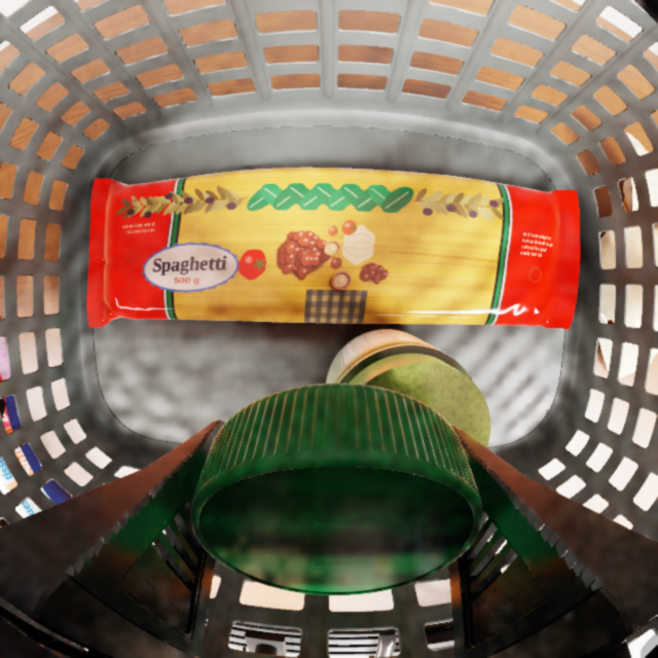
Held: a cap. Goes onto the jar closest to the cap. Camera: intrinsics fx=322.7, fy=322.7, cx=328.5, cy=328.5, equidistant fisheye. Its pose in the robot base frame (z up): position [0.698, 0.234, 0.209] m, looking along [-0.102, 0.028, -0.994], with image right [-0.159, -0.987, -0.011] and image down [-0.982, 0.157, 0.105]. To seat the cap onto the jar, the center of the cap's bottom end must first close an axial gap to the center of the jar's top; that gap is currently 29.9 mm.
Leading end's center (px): (336, 486)
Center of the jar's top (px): (416, 443)
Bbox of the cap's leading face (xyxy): [210, 382, 462, 543]
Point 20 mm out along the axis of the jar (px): (431, 472)
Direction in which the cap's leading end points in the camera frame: [0.02, -0.42, 0.91]
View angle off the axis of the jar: 30°
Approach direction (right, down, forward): [0.01, -0.11, 0.99]
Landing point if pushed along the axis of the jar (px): (335, 438)
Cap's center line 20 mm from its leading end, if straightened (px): (337, 536)
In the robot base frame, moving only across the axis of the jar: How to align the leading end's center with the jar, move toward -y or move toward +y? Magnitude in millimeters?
-y, 28.0 mm
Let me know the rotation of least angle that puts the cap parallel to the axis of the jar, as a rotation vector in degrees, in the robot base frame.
[3, 18, 0]
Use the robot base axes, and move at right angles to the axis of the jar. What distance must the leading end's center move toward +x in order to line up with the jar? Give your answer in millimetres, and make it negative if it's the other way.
-7.5
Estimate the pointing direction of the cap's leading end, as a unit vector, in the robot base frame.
[0.31, -0.06, -0.95]
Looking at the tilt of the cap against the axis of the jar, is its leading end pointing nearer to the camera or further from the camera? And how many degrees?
Nearer, 18°
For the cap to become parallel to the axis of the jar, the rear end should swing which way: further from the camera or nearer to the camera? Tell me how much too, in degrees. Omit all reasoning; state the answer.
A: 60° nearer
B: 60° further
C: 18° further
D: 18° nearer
D
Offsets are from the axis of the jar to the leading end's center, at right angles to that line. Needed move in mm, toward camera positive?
-11.3 mm
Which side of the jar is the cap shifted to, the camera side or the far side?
The camera side, 11.3 mm.
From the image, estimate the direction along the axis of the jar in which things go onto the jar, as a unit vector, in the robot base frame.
[0.00, 0.00, -1.00]
